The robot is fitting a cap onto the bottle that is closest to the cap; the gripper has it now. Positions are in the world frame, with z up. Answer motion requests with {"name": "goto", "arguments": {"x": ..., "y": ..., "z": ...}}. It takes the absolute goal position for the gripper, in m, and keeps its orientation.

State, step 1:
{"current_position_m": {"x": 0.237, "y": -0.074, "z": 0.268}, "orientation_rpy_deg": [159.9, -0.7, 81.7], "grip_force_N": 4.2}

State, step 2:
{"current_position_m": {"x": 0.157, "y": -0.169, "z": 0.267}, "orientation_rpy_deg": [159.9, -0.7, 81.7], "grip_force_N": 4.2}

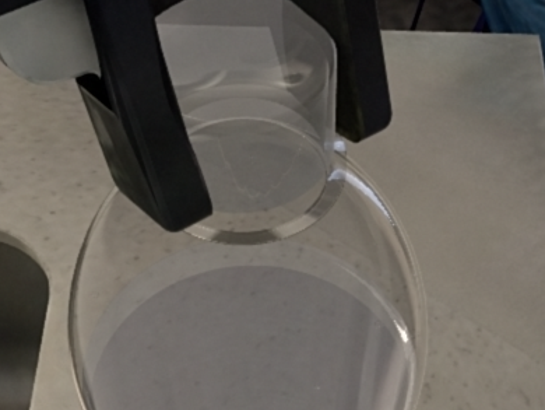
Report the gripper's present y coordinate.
-0.169

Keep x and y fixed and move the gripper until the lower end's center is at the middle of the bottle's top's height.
{"name": "goto", "arguments": {"x": 0.157, "y": -0.169, "z": 0.266}}
